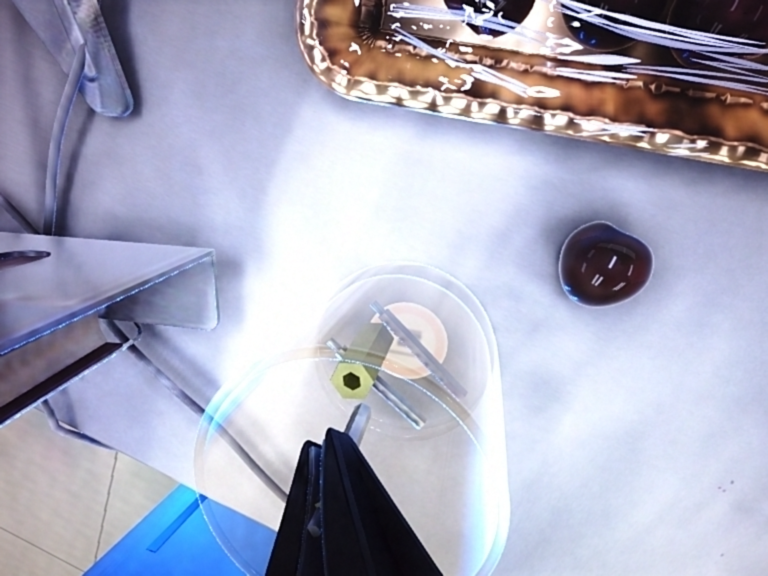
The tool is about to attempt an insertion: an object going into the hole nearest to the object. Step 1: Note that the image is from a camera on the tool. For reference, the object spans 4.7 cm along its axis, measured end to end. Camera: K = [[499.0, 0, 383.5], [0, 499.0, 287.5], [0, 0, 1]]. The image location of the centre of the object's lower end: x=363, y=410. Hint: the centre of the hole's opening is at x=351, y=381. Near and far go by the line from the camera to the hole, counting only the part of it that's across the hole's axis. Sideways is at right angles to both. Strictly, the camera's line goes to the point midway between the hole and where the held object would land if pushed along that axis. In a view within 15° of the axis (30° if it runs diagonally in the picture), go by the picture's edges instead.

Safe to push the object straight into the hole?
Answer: Not yet. Move the object 7 mm left and 1 mm closer to the camera. Then guide it straight in.
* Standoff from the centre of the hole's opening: 11 mm
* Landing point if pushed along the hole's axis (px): x=371, y=392
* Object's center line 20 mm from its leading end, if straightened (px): x=345, y=450
